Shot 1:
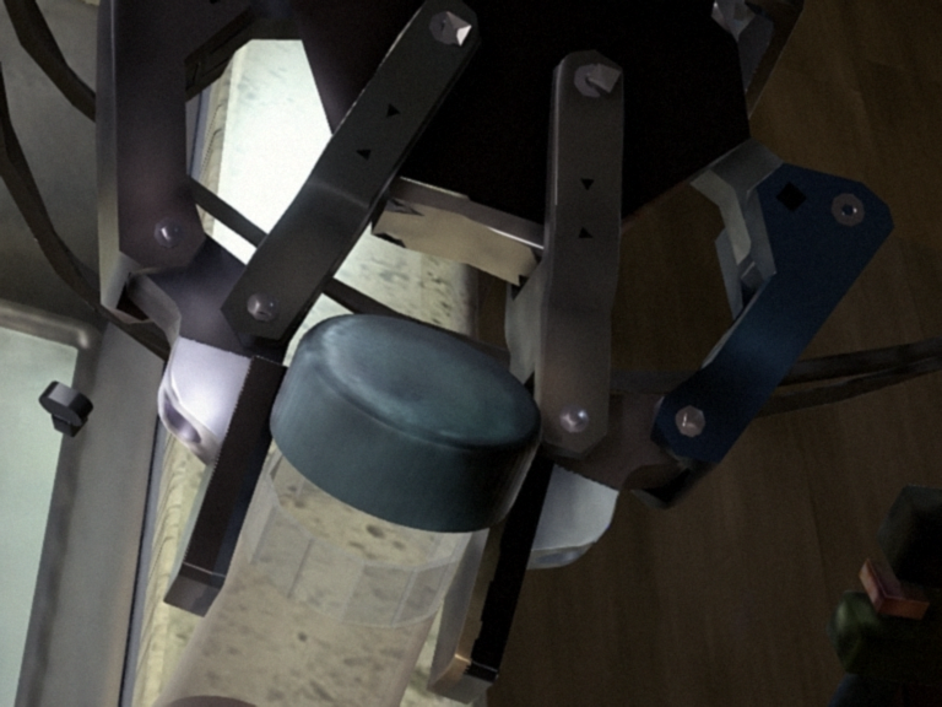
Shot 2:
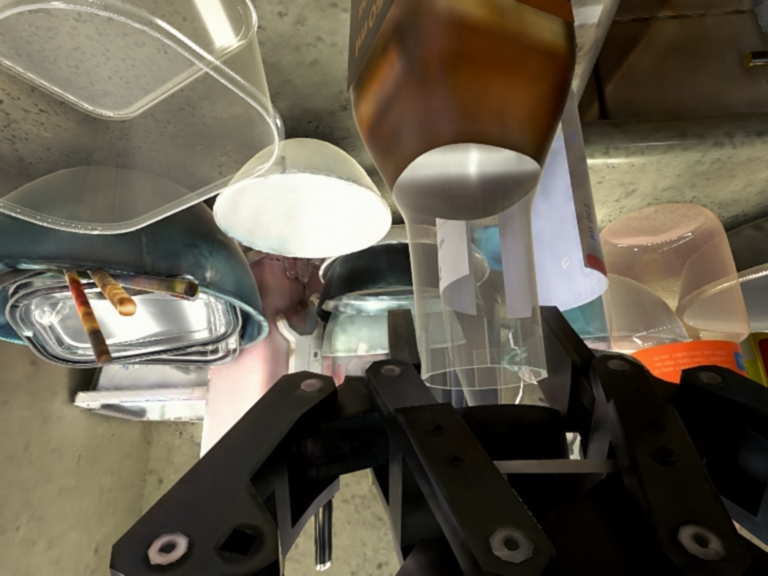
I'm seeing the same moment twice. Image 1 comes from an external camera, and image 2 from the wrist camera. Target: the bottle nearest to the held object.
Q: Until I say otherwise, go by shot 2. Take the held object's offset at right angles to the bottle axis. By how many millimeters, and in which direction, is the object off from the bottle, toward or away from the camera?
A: 3 mm away from the camera

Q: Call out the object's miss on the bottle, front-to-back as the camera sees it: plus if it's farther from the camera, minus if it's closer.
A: +3 mm

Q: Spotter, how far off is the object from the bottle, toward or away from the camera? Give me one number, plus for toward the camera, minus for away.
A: -3 mm

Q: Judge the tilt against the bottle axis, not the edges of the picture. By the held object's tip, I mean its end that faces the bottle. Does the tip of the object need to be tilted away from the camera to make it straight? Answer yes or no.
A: no

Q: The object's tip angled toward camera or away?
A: away
